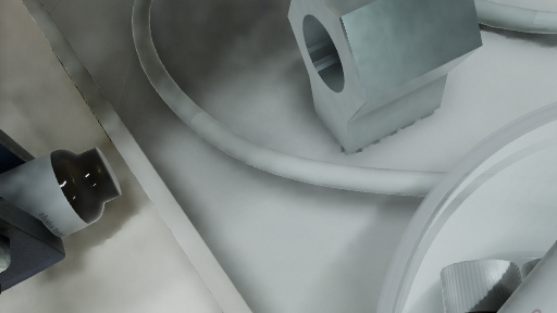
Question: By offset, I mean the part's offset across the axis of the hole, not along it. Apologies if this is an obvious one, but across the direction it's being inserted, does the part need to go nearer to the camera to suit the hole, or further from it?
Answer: nearer
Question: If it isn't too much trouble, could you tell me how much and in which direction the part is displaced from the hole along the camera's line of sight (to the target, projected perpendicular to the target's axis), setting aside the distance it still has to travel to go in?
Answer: 4 mm away from the camera
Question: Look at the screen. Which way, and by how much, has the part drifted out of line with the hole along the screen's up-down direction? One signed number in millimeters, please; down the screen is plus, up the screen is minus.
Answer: +4 mm
